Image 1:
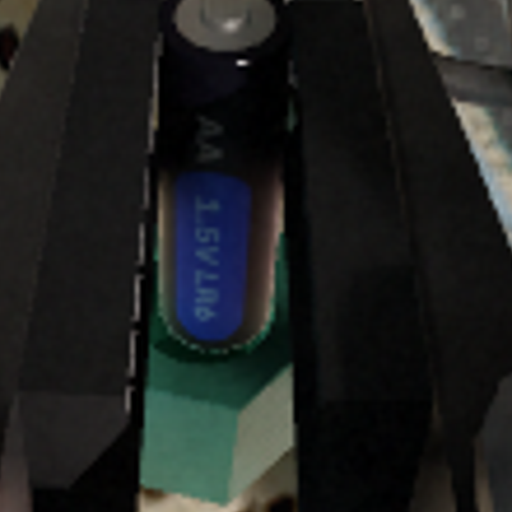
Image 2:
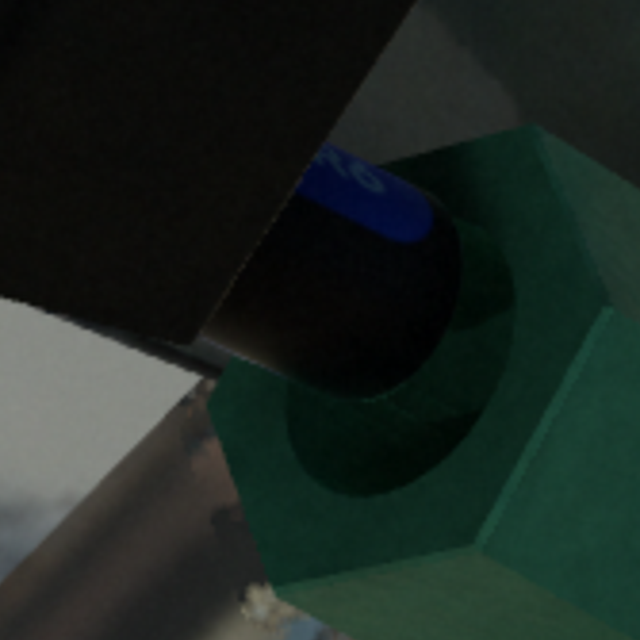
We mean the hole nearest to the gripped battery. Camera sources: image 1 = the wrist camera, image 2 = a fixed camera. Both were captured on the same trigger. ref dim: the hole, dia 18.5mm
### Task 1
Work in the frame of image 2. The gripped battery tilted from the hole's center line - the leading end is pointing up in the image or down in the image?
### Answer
up

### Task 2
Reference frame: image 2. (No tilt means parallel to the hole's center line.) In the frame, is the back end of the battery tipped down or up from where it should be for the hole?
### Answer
down
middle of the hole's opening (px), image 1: (203, 304)
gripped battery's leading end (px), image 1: (215, 308)
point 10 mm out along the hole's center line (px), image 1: (206, 260)
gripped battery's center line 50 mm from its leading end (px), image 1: (225, 7)
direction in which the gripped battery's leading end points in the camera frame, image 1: [0.00, 0.80, 0.61]
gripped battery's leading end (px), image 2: (384, 298)
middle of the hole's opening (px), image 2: (398, 356)
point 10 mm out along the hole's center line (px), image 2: (289, 292)
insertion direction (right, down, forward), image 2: [0.73, 0.41, 0.55]
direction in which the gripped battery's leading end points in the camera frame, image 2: [0.75, 0.36, 0.55]
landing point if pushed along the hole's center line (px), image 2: (412, 314)
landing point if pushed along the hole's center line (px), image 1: (214, 319)
